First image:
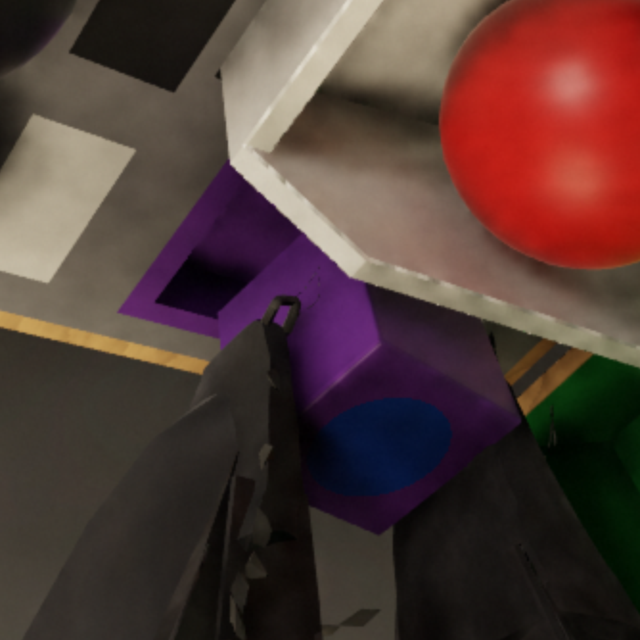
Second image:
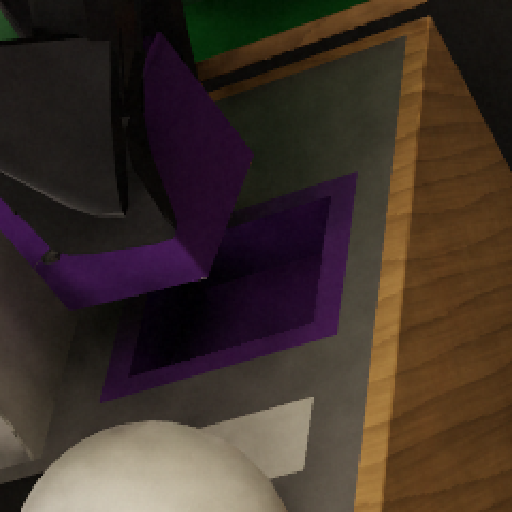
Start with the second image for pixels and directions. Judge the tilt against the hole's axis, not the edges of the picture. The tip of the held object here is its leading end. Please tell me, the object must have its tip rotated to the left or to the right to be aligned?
To the left.
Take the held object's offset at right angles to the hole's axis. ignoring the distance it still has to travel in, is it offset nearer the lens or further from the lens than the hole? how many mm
further from the lens, 5.7 mm
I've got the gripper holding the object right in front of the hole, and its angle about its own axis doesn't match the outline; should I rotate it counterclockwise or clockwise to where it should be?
Rotate it 11° counterclockwise.
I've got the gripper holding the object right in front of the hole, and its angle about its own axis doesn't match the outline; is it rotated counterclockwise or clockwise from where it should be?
It's rotated 11° clockwise from where it should be.
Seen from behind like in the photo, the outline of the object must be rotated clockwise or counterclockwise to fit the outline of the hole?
counterclockwise
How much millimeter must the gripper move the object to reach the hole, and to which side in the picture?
3.9 mm to the right
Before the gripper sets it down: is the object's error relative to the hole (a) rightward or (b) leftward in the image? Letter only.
b
